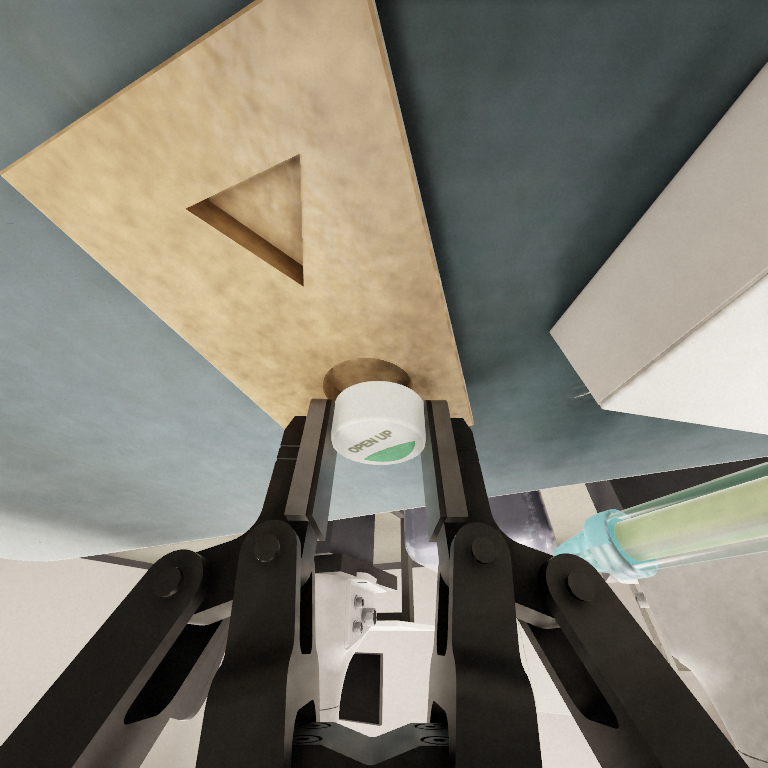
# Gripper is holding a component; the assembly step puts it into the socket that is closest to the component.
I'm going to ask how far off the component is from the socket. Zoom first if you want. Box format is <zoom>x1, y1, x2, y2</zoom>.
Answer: <zoom>300, 300, 480, 480</zoom>
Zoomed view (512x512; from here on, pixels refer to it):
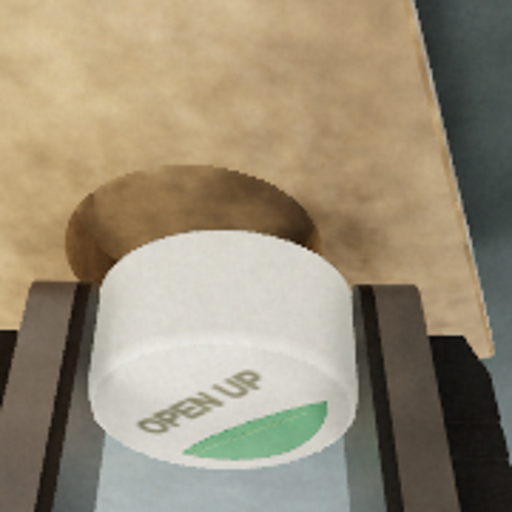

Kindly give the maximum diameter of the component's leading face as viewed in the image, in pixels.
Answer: 255

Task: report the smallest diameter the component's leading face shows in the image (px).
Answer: 147

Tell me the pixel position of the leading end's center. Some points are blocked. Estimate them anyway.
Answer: x=226, y=311

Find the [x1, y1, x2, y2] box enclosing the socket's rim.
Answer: [64, 165, 322, 330]

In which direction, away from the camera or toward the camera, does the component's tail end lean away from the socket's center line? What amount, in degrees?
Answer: 1 deg away

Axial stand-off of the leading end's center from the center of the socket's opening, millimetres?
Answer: 8.8 mm

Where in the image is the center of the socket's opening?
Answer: x=193, y=257

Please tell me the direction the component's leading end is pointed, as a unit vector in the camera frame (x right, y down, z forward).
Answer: [0.02, -0.77, 0.64]

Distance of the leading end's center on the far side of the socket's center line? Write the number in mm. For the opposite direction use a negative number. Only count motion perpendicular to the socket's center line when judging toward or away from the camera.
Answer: -0.7

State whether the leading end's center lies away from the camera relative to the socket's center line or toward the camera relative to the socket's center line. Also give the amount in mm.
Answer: 0.7 mm toward

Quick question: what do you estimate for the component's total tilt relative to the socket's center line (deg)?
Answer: 1
